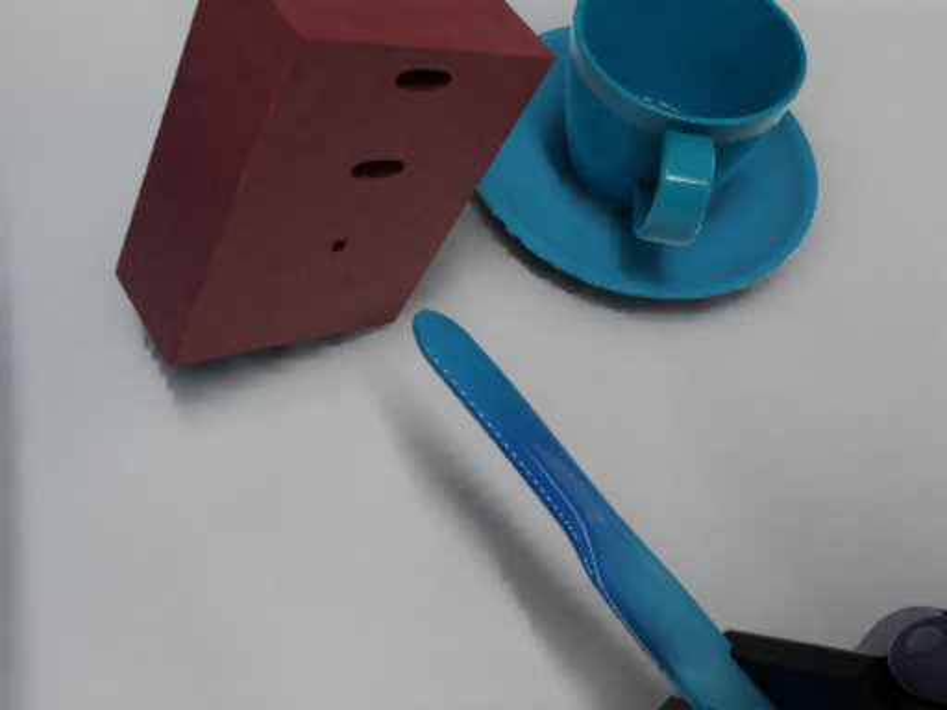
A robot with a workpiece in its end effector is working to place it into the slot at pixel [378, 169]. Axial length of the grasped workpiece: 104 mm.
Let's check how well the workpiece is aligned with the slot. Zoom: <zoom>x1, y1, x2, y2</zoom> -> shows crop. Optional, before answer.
<zoom>160, 90, 610, 540</zoom>
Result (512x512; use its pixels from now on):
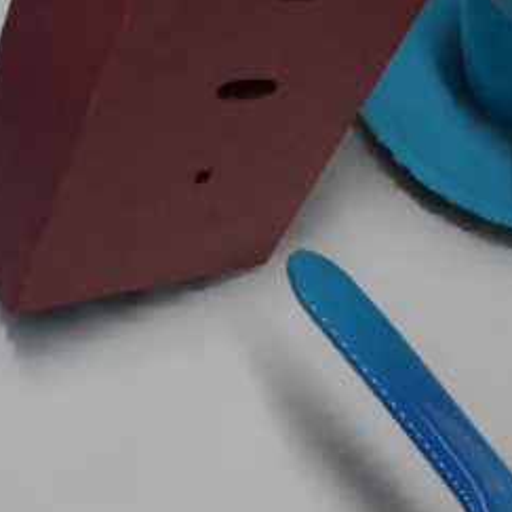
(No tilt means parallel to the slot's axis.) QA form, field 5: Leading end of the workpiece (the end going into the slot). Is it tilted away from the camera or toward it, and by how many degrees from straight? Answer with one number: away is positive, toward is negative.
-13°
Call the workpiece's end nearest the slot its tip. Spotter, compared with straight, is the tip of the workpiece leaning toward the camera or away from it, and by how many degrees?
Toward the camera, 13°
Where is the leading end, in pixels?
(295, 253)
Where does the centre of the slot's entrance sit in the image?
(247, 89)
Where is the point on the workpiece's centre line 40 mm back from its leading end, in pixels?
(462, 457)
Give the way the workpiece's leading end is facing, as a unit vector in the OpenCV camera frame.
[-0.63, -0.76, 0.14]
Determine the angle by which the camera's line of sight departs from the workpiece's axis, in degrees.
78°
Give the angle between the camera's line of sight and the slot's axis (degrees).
56°
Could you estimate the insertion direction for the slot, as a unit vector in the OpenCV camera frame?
[-0.55, -0.75, 0.37]
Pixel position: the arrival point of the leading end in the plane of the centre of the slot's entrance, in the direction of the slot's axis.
(199, 121)
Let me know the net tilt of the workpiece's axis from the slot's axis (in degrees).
14°
